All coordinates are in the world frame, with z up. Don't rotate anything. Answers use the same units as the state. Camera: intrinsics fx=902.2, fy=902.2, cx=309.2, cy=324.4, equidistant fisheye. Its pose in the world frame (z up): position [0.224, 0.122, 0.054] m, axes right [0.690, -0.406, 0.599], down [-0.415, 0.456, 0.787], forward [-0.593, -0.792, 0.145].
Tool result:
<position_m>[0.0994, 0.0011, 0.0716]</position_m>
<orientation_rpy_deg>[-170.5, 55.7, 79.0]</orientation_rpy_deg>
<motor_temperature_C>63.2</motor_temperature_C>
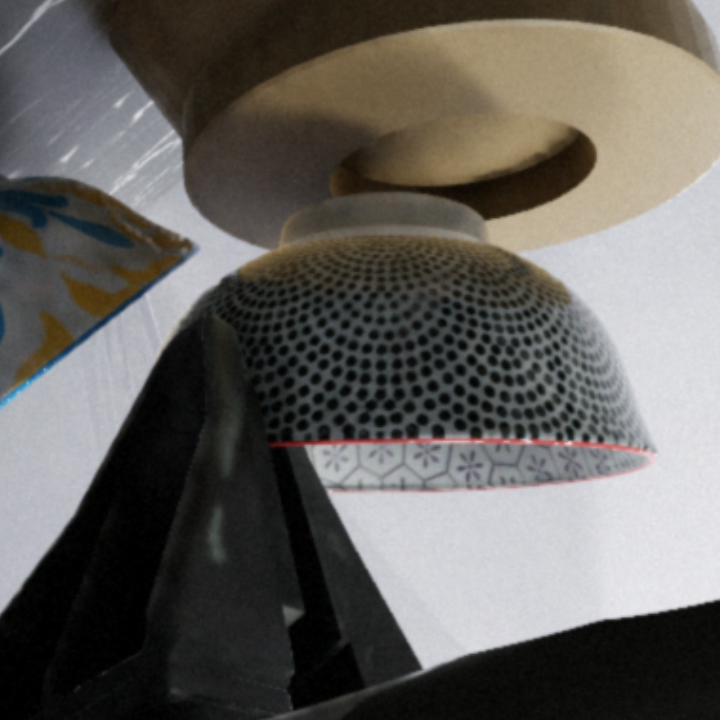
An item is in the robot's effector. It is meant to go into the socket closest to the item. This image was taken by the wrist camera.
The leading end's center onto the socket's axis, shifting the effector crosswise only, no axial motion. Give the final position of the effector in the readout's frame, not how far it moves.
[0.1175, -0.0036, 0.0801]

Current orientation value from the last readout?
[-170.5, 55.7, 79.0]
